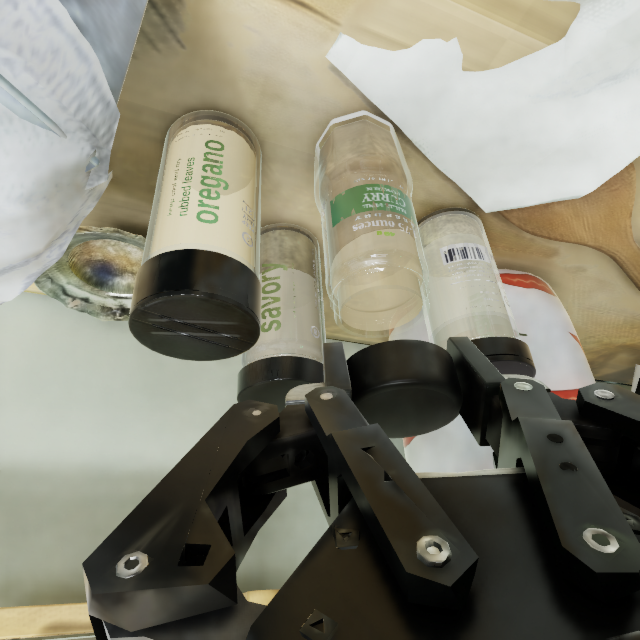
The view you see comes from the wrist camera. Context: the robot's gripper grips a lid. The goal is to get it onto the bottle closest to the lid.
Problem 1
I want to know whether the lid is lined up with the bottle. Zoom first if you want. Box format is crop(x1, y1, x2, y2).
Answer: crop(290, 250, 490, 450)
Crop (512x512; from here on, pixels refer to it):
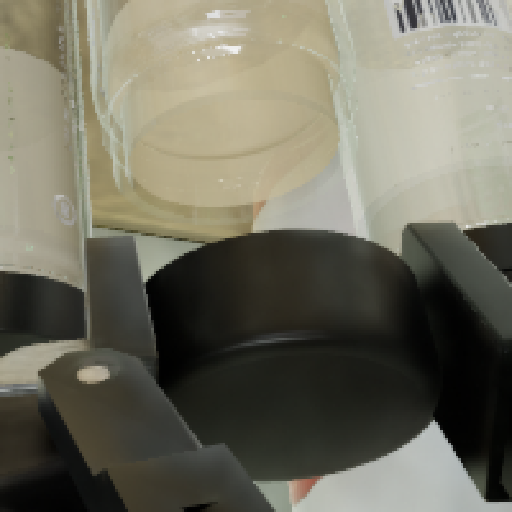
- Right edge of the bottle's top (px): (359, 144)

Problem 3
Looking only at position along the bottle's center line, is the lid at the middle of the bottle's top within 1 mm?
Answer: No
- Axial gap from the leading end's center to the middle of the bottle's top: 26 mm
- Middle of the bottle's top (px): (235, 163)
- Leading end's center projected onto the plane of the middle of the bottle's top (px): (247, 160)
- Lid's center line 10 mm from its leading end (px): (280, 375)

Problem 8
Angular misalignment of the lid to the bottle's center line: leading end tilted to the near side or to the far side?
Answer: Far side

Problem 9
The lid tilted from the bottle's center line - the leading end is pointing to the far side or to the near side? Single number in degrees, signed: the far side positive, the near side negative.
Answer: 6.3
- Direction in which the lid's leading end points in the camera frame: [-0.03, -0.78, 0.62]
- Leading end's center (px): (271, 312)
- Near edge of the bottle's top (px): (223, 92)
